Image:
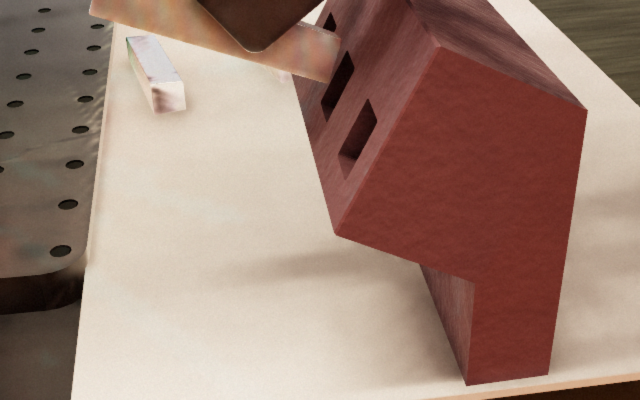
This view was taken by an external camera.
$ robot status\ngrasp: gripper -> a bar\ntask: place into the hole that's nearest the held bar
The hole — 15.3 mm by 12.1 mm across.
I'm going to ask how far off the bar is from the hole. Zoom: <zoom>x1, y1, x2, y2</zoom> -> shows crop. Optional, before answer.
<zoom>150, 0, 410, 260</zoom>
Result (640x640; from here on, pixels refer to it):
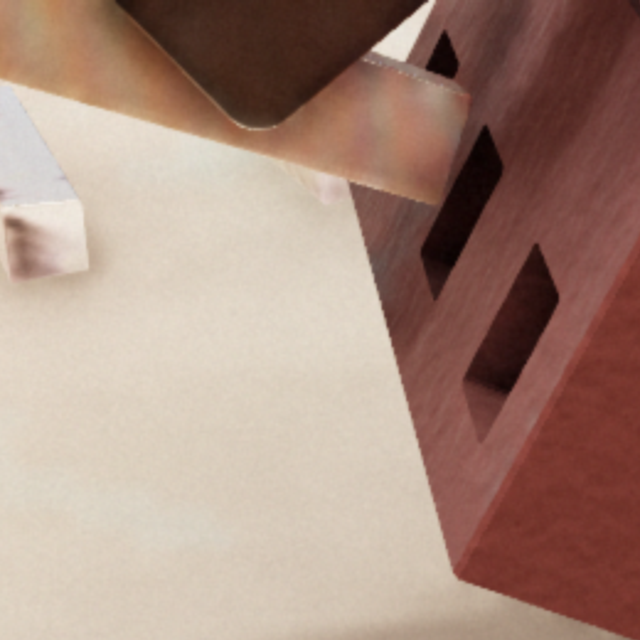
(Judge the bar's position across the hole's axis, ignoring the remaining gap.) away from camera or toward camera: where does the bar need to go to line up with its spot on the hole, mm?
toward camera, 1.5 mm
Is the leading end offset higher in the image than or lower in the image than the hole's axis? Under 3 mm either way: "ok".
Higher
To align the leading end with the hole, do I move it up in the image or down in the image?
Down
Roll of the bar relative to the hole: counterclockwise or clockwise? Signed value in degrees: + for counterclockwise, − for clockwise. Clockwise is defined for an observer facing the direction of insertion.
11
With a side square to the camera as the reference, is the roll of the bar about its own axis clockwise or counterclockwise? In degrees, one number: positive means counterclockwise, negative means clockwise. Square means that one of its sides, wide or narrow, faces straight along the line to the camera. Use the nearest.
-7
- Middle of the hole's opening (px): [460, 211]
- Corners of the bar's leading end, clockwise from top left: [457, 80], [478, 96], [439, 208], [421, 188]
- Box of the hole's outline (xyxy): [418, 121, 505, 303]
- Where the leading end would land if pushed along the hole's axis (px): [478, 155]
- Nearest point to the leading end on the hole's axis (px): [430, 200]
